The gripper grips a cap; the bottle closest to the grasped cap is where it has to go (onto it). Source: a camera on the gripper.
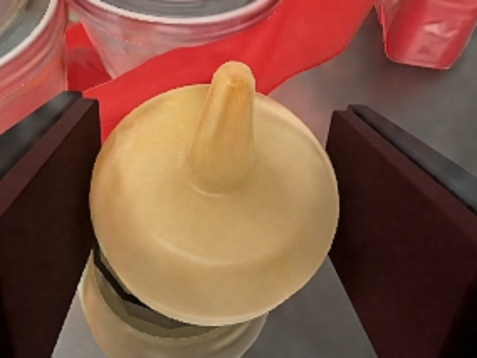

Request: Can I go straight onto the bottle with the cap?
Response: Not yet. Tilt the cap's top 6 degrees away from the viewer, pivoting on its leading end. Move the cap 6.7 mm to the left. Then guide it straight on.
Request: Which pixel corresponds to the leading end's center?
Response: (211, 212)
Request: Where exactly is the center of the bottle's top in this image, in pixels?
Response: (177, 226)
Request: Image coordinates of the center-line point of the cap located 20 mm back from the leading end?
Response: (219, 165)
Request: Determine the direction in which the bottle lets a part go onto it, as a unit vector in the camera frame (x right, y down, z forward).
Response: [-0.05, 0.52, 0.85]
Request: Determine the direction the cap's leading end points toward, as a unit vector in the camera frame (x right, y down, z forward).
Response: [-0.05, 0.43, 0.90]
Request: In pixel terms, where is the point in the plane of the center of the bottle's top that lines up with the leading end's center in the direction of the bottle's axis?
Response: (209, 228)
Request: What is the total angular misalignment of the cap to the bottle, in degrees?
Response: 6 degrees
